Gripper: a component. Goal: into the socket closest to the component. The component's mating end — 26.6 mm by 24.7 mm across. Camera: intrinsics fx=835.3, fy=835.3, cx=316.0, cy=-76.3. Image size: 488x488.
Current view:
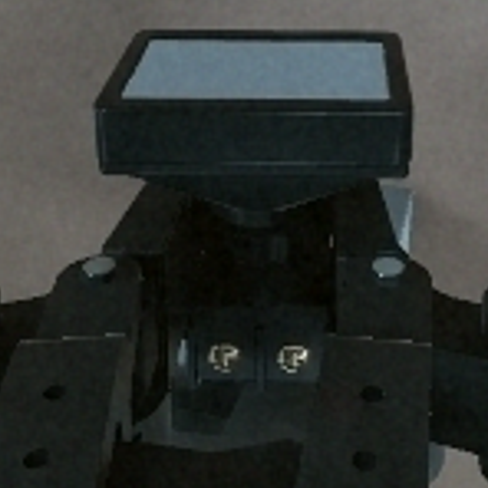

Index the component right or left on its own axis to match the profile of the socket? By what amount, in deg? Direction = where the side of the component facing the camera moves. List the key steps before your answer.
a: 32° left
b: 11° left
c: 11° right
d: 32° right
Across its leading end, its midline runs from (197, 343) to (334, 346)
Matched to the socket, that would run from (200, 334) to (333, 355)
So it's rolled about 11° right
=> b

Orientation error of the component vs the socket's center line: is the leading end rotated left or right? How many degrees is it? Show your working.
Leading end at (266, 345)
50 mm back along its center line: (261, 110)
If it were straight, that would be at (287, 90)
The difference has a component of 26.3 px left
At about 5.43 px/mm, that's 26.3 / 5.43 = 4.8 mm
Its tail end leans asin(4.8 / 50) = 6° that way, so its leading end points right
=> Right, 6°

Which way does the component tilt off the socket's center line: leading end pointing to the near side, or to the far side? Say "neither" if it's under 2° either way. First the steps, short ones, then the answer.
If it were straight, the component would be seen about 60° from end-on
It's seen about 48° from end-on
Its tail end leans 60 - 48 = 12° to the near side, so its leading end points to the far side
=> Far side

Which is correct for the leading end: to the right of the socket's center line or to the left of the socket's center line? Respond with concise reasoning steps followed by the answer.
Leading end at (266, 345), socket at (167, 377)
Gap along the axis ≈ 5.7 mm
Pushed straight in, it lands at (263, 373)
Its miss has a component of 95.9 px right
Scale that way ≈ 5.24 px/mm
Offset = 95.9 / 5.24 = 18.3 mm
=> Right

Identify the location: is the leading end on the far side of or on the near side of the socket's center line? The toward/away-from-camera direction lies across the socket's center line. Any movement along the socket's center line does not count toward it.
Far side

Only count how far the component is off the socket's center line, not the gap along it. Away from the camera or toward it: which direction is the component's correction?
Toward the camera.
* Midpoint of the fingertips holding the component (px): (267, 205)
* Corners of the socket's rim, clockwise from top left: (125, 327), (260, 353), (218, 440), (61, 405)
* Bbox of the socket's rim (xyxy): [61, 327, 260, 440]
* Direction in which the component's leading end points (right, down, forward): [0.00, 0.96, 0.26]
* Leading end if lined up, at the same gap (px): (169, 348)
